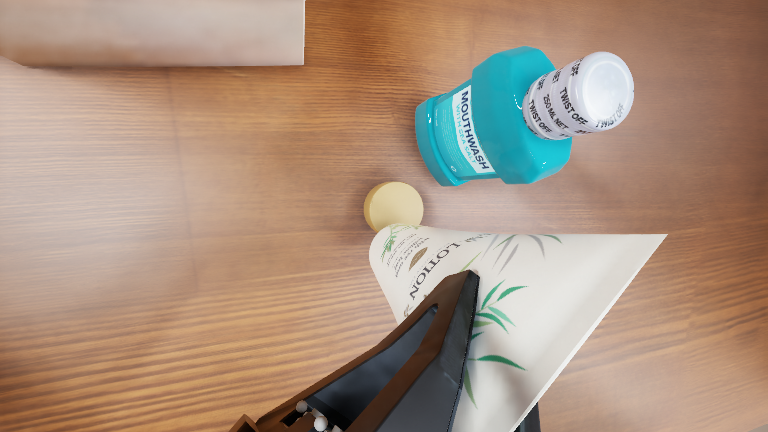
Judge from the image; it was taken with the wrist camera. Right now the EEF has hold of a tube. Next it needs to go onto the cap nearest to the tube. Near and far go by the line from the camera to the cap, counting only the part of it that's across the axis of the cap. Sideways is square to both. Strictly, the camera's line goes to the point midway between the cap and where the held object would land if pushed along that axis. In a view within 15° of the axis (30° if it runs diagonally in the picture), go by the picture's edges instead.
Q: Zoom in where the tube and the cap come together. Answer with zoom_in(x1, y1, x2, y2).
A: zoom_in(300, 120, 590, 410)
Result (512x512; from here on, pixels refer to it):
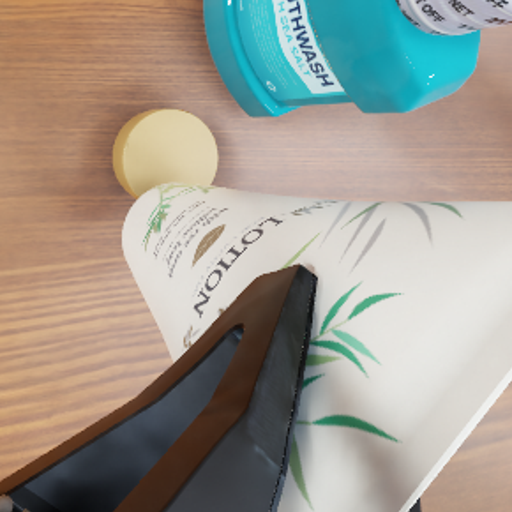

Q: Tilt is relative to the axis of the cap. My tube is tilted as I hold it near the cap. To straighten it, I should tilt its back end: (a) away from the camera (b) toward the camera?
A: a

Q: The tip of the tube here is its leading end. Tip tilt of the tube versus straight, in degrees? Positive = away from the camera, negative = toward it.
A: +6°
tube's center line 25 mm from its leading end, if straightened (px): (194,248)
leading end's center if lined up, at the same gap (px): (182,161)
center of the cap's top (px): (171,159)

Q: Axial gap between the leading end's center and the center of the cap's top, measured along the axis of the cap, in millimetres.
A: Can't tell exactly at this size: probably 11 to 39 mm. A closer look would settle it.
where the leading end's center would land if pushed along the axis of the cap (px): (165,230)
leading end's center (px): (175,236)
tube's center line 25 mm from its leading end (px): (188,245)

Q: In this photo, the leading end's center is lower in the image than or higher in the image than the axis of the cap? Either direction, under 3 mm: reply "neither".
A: lower

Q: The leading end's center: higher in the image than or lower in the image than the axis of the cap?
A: lower
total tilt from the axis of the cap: 6 degrees
